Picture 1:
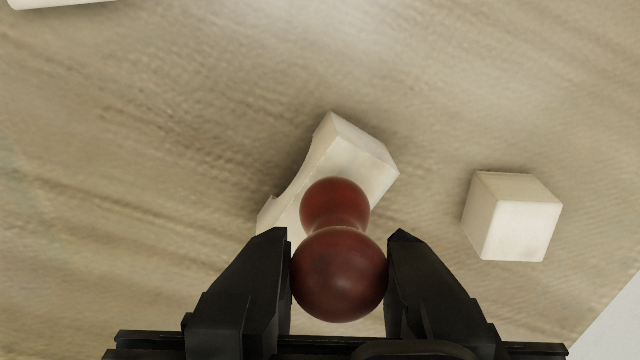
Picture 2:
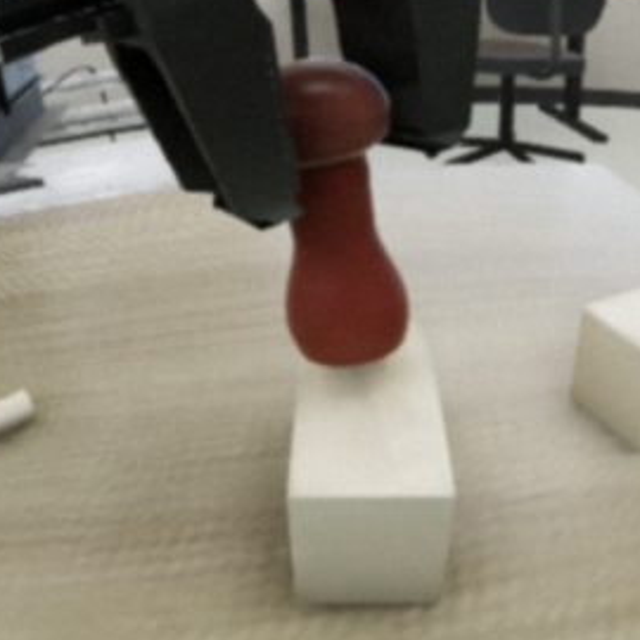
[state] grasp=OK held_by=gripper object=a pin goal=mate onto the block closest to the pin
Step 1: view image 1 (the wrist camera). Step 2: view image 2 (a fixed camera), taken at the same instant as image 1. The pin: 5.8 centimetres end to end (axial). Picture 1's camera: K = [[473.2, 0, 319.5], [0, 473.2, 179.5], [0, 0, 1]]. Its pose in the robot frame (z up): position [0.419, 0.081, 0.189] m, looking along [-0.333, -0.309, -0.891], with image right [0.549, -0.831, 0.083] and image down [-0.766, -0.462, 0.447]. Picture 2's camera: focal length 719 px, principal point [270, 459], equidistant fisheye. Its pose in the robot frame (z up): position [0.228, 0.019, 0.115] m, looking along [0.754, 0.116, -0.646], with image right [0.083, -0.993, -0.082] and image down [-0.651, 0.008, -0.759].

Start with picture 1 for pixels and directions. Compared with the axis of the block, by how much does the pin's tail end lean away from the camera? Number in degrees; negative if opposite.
-6
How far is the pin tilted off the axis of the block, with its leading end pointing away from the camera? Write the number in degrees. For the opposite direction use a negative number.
6
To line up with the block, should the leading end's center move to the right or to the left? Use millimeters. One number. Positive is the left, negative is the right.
4
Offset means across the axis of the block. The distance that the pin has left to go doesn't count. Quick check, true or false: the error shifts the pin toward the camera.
True
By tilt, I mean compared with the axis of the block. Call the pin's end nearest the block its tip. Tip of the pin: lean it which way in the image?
Left
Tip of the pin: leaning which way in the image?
Right
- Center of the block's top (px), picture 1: [325, 215]
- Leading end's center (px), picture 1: [334, 203]
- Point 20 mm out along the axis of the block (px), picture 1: [330, 244]
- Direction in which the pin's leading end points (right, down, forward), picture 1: [0.00, -0.37, 0.93]
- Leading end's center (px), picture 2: [352, 339]
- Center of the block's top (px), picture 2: [367, 393]
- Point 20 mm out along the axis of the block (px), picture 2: [367, 307]
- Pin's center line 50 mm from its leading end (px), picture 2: [310, 102]
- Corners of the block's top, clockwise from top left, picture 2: [302, 321], [425, 320], [456, 495], [285, 496]
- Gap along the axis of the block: 8 mm
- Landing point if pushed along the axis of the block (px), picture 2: [352, 369]
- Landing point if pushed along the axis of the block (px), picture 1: [332, 194]
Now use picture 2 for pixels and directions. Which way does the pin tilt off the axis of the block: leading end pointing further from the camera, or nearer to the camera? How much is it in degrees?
Nearer, 1°
